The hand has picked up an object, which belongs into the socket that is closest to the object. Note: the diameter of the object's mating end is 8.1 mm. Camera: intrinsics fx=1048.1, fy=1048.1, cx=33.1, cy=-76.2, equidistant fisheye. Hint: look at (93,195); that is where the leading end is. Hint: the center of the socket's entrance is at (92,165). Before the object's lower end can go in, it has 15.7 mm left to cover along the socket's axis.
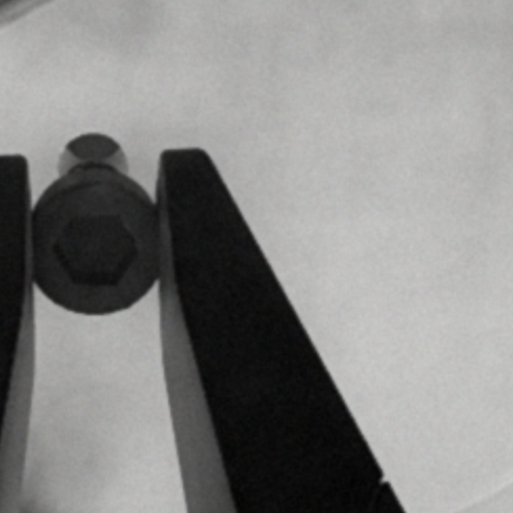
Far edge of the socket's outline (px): (92,197)
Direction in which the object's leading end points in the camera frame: [0.05, 0.08, 1.00]
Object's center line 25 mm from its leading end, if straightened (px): (92,293)
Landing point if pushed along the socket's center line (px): (93,150)

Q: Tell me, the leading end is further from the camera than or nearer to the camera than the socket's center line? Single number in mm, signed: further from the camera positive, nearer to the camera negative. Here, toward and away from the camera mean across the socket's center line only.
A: -2.2

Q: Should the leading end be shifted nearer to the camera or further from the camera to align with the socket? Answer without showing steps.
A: Further

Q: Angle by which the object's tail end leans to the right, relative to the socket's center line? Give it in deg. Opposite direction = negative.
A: 0

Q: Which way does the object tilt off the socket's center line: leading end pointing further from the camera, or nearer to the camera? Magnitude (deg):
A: Further, 12°

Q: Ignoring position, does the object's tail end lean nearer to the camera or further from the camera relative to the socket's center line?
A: Nearer
